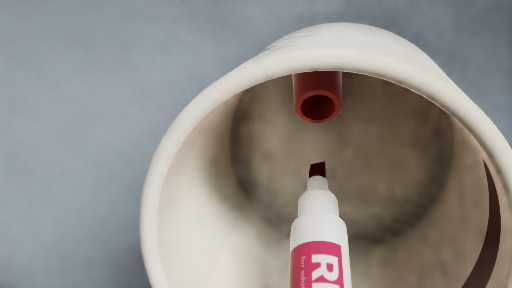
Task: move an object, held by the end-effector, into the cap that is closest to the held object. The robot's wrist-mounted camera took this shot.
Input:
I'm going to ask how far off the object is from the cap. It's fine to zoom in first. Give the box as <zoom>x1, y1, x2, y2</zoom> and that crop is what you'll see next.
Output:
<zoom>230, 40, 450, 260</zoom>
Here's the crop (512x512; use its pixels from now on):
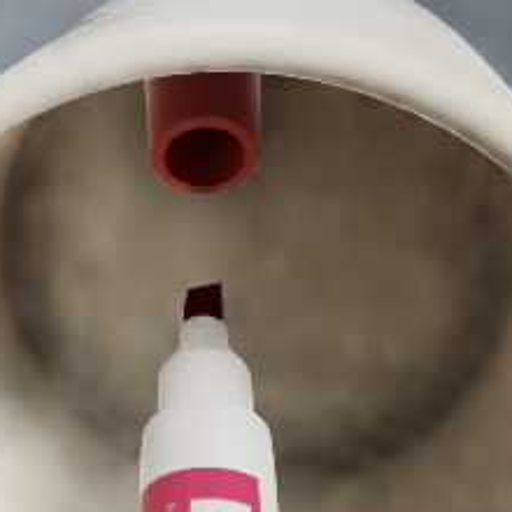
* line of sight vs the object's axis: 48°
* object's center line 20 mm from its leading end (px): (209, 407)
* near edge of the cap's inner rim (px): (203, 127)
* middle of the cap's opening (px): (204, 157)
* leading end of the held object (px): (206, 289)

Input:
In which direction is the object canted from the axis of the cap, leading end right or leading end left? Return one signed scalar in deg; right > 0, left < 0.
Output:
0

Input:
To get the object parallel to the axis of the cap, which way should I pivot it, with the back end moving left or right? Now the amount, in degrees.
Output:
0°
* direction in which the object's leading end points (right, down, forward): [0.06, -0.72, 0.70]
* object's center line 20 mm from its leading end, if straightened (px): (210, 410)

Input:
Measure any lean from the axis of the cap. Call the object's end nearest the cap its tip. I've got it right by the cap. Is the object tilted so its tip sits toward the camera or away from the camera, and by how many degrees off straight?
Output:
Tip away from the camera, 2°

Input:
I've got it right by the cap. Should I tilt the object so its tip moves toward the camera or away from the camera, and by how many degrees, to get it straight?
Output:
Tip toward the camera, 2°

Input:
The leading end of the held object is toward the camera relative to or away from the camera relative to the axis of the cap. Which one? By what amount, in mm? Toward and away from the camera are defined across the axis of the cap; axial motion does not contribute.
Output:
away, 2 mm

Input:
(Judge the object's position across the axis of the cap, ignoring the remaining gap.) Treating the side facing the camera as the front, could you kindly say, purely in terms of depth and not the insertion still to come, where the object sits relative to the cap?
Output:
Behind it

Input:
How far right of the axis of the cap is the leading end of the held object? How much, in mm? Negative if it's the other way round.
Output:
0
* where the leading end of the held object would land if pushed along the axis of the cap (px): (202, 166)
